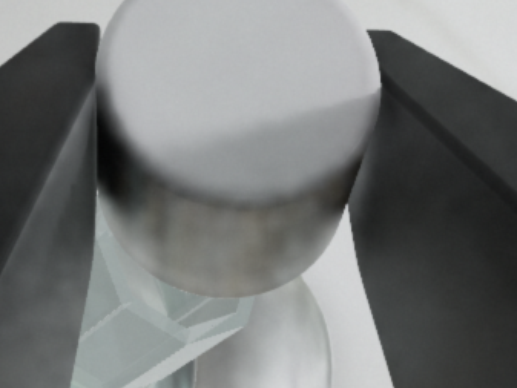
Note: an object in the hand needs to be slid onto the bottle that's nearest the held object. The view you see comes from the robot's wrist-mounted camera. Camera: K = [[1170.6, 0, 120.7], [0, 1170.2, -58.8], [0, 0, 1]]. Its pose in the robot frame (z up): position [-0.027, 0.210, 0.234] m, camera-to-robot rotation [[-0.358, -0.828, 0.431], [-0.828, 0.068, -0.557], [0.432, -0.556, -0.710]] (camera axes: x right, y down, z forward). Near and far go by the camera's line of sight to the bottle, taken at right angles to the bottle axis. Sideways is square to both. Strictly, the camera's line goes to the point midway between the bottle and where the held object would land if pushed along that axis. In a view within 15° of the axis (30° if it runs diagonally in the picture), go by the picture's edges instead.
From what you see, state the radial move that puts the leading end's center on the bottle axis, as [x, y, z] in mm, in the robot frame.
[-3.9, 2.3, 0.0]
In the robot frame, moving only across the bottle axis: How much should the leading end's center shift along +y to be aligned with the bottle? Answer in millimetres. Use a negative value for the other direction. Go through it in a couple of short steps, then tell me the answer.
Move down in the image ≈ 2.9 mm, along [-0.94, -0.34, 0.00]
Move farther from the camera ≈ -3.5 mm, along [0.34, -0.94, 0.00]
y: 2.9 × -0.34 + -3.5 × -0.94 = 2.3 mm
Final answer: 2.3
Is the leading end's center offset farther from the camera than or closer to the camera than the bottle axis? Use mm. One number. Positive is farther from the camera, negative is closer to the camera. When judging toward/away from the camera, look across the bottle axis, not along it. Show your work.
Leading end at [220, 176], bottle at [182, 248]
Gap along the axis ≈ 6.7 mm
Pushed straight on, it lands at [186, 205]
Its miss has a component of 29.3 px farther from the camera
Scale that way ≈ 8.39 px/mm
Offset = 29.3 / 8.39 = 3.5 mm
Final answer: 3.5
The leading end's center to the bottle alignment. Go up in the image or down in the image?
Down
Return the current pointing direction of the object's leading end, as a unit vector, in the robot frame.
[-0.12, -0.42, -0.90]
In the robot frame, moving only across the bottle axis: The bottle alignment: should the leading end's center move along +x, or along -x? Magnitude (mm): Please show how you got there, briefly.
Move down in the image ≈ 2.9 mm, along [-0.94, -0.34, 0.00]
Move farther from the camera ≈ -3.5 mm, along [0.34, -0.94, 0.00]
x: 2.9 × -0.94 + -3.5 × 0.34 = -3.9 mm
Final answer: -x, 3.9 mm
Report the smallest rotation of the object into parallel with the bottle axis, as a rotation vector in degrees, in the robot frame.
[25, -7, 0]
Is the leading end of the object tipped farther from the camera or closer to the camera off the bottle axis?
Farther
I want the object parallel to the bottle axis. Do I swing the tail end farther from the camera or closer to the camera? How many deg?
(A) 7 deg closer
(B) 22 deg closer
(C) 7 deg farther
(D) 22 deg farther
D
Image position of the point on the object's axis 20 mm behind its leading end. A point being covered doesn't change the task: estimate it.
[237, 74]
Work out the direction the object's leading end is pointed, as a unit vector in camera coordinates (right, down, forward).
[0.00, 0.57, 0.82]
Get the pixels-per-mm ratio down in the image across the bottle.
10.9
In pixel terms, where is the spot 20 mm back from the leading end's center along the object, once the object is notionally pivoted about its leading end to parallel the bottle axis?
[342, 74]
